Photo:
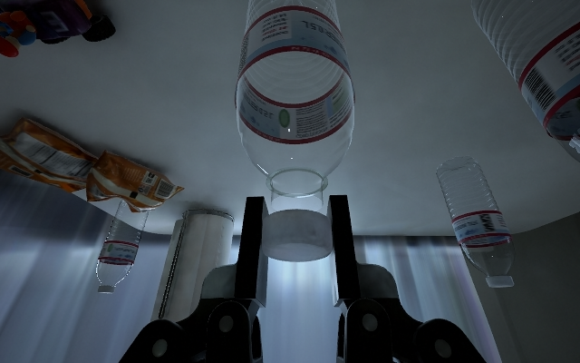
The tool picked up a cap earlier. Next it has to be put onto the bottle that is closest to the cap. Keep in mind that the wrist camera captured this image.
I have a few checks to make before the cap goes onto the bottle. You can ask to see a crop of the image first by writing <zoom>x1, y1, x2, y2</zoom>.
<zoom>240, 190, 370, 320</zoom>
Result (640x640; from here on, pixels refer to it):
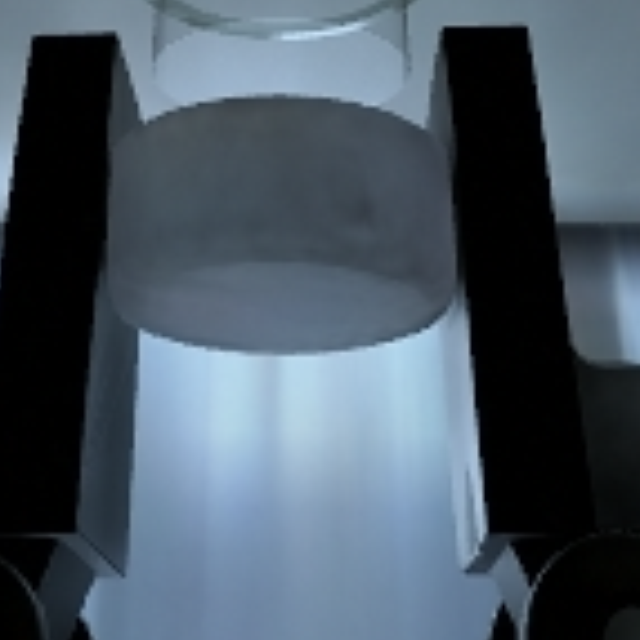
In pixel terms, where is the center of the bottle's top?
(280, 75)
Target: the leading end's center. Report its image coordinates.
(279, 170)
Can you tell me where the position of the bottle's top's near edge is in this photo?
(280, 17)
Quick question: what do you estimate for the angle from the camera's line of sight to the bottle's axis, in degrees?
66
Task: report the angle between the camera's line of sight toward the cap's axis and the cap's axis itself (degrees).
67
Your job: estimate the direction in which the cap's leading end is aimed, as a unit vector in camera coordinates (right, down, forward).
[0.02, -0.83, 0.55]
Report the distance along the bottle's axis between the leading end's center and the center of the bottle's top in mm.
9 mm
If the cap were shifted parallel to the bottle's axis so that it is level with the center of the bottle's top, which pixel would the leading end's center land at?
(278, 66)
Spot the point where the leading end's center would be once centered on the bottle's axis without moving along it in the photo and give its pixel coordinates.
(280, 178)
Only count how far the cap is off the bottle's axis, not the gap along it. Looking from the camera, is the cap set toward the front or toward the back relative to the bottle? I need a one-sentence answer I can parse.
It is set toward the front.
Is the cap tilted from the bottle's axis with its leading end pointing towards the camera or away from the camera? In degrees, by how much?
4° away
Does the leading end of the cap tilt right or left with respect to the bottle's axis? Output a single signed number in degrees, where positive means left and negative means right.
0
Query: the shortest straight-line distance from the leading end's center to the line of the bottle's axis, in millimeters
2
